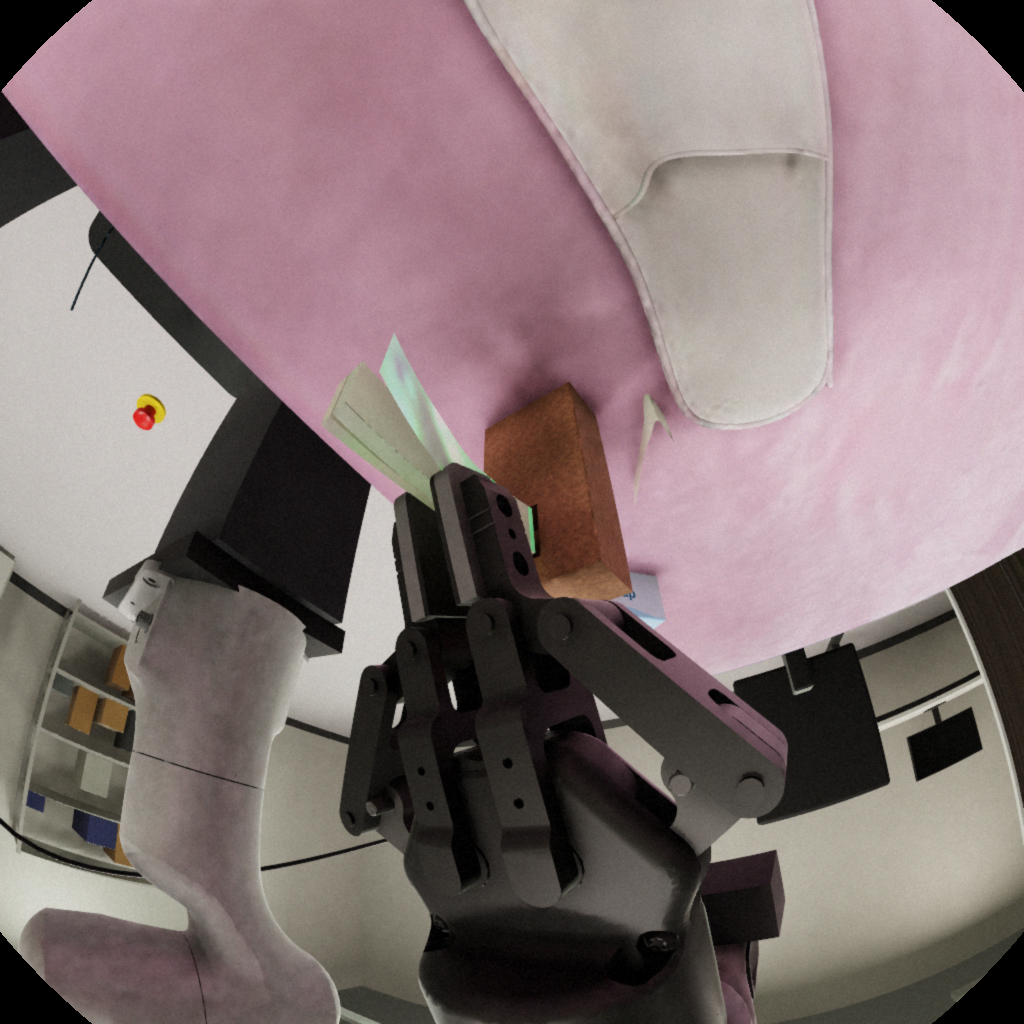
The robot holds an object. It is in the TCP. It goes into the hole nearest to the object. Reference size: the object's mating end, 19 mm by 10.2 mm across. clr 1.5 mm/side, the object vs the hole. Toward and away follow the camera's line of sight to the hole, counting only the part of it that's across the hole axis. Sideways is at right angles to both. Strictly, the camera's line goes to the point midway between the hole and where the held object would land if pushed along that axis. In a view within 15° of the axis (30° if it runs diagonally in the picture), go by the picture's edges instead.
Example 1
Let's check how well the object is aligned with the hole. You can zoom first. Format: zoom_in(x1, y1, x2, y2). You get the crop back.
zoom_in(370, 380, 580, 590)
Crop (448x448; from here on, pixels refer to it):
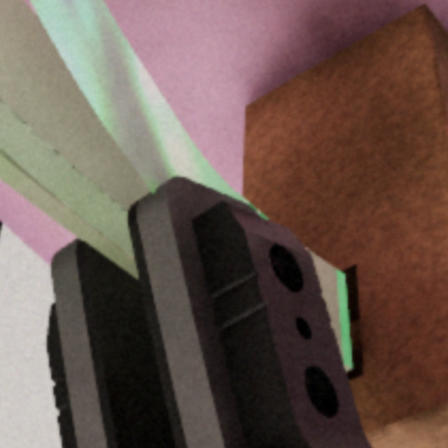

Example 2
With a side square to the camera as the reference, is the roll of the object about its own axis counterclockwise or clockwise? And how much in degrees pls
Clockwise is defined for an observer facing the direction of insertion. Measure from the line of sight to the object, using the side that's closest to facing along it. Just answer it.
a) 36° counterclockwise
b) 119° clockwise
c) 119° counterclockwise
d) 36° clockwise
d

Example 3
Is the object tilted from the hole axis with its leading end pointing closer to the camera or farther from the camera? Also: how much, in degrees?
1° closer

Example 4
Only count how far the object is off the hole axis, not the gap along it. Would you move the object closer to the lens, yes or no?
No
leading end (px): (324, 331)
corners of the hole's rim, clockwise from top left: (292, 294), (356, 264), (363, 374), (294, 402)
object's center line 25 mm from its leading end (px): (221, 248)
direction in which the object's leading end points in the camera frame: [0.60, 0.51, 0.62]
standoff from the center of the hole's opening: 3 mm
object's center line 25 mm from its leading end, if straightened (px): (222, 249)
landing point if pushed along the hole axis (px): (334, 340)
